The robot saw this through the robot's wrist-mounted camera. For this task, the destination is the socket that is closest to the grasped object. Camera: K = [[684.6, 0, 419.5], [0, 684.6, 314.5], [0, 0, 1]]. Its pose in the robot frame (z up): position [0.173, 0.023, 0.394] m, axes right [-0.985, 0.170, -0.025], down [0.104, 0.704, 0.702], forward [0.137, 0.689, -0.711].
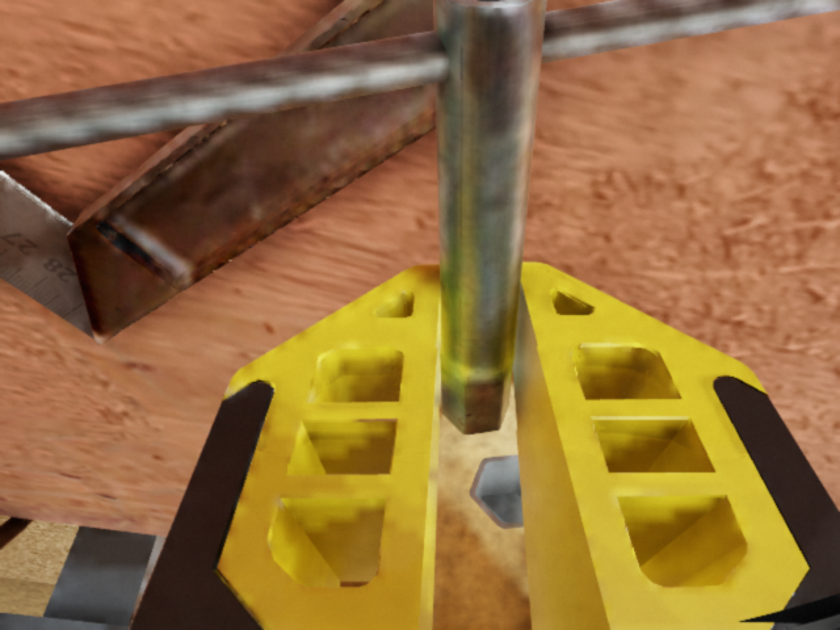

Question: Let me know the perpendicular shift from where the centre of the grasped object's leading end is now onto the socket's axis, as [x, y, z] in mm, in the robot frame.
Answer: [-10.3, 2.3, 0.2]
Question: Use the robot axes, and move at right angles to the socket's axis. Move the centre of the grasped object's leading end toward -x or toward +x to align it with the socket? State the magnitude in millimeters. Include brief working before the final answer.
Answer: Move to the right ≈ 10.4 mm, along [-0.95, 0.21, 0.23]
Move further from the camera ≈ 2.2 mm, along [-0.22, 0.05, -0.97]
x: 10.4 × -0.95 + 2.2 × -0.22 = -10.4 mm
So: -x, 10.4 mm
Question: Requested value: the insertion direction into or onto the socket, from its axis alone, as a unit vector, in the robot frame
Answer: [0.21, 0.98, 0.00]
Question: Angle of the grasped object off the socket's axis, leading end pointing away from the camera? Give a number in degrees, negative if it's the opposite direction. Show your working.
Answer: Leading end at (475, 408)
50 mm back along its center line: (483, 172)
If it were straight, that would be at (515, 167)
The difference has a component of 9.4 px nearer to the camera
At about 4.36 px/mm, that's 9.4 / 4.36 = 2.2 mm
Its rear end leans asin(2.2 / 50) = 3° that way, so its leading end points further from the camera
So: 3
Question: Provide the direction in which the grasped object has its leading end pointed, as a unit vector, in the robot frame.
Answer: [0.13, 0.99, -0.03]
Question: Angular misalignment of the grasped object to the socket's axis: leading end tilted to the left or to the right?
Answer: right
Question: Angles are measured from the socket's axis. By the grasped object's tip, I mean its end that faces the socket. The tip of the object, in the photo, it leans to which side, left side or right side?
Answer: right
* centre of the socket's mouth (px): (514, 489)
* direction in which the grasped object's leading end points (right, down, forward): [0.04, 0.69, 0.72]
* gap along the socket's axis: 26.0 mm
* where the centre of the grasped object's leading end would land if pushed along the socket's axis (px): (462, 486)
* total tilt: 5°
